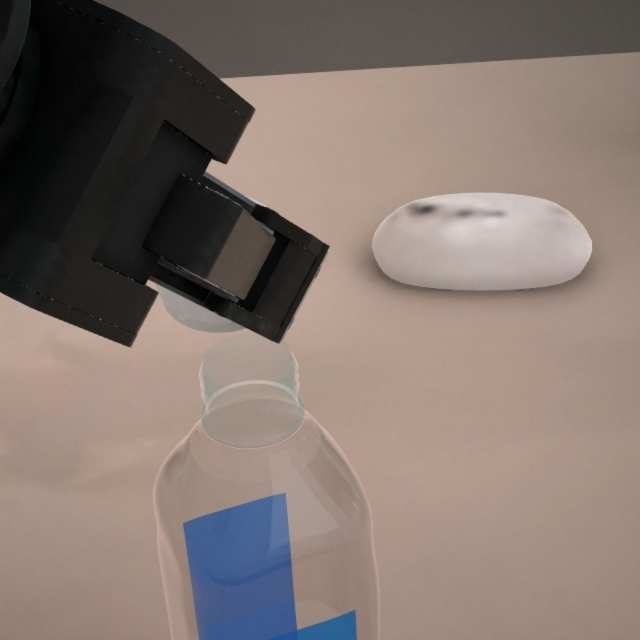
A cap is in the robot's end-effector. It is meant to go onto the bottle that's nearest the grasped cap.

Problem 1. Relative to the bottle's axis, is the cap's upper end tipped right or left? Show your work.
Lower end at (216, 298)
10 mm back along its center line: (218, 268)
If it were straight, that would be at (213, 267)
The difference has a component of 4.3 px right
At about 3.82 px/mm, that's 4.3 / 3.82 = 1.1 mm
Its upper end leans asin(1.1 / 10) = 6° that way, so its lower end points left
Answer: Right
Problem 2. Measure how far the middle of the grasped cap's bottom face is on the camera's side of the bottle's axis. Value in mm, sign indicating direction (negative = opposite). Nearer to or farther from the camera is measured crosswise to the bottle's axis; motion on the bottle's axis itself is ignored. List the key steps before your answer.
Lower end at (216, 298), bottle at (248, 366)
Gap along the axis ≈ 18.5 mm
Pushed straight on, it lands at (222, 354)
Its miss has a component of 14.3 px farther from the camera
Scale that way ≈ 2.16 px/mm
Offset = 14.3 / 2.16 = 6.6 mm
Answer: -6.6
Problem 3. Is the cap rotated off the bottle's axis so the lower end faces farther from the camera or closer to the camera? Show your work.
If it were straight, the cap would be seen about 57° from end-on
It's seen about 52° from end-on
Its upper end leans 57 - 52 = 5° closer to the camera, so its lower end points farther from the camera
Answer: Farther
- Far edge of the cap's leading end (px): (214, 266)
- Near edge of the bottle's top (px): (251, 396)
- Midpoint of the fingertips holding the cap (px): (235, 264)
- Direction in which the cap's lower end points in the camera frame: [-0.08, 0.78, 0.63]
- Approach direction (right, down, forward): [0.04, 0.82, 0.57]
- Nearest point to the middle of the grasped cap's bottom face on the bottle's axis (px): (243, 310)
